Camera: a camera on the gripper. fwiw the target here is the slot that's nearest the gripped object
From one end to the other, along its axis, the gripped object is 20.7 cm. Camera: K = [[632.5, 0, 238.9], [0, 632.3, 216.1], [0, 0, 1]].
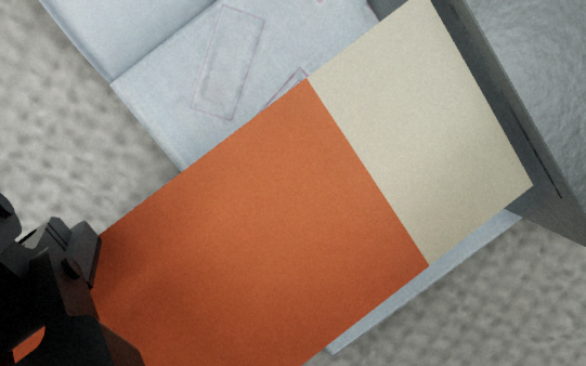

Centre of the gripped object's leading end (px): (481, 92)
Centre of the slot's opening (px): (509, 106)
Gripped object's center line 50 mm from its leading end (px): (342, 199)
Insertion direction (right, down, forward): [0.80, -0.60, -0.05]
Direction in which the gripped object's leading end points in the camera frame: [0.79, -0.61, 0.02]
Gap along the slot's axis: 5 mm
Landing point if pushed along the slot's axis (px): (495, 82)
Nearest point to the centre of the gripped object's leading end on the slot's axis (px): (496, 116)
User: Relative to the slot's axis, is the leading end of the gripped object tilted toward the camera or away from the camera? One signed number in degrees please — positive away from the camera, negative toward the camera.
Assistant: 4.2
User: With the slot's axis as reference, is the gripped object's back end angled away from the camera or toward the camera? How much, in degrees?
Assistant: Toward, 4.2 degrees
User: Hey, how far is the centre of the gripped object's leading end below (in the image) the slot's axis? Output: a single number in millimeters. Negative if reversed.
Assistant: -8
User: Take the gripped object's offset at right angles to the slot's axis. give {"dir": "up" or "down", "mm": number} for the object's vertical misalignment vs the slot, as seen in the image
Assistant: {"dir": "up", "mm": 8}
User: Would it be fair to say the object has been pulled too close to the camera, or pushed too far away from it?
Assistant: pulled
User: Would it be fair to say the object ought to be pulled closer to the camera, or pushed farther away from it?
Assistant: pushed
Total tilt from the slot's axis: 4.2 degrees
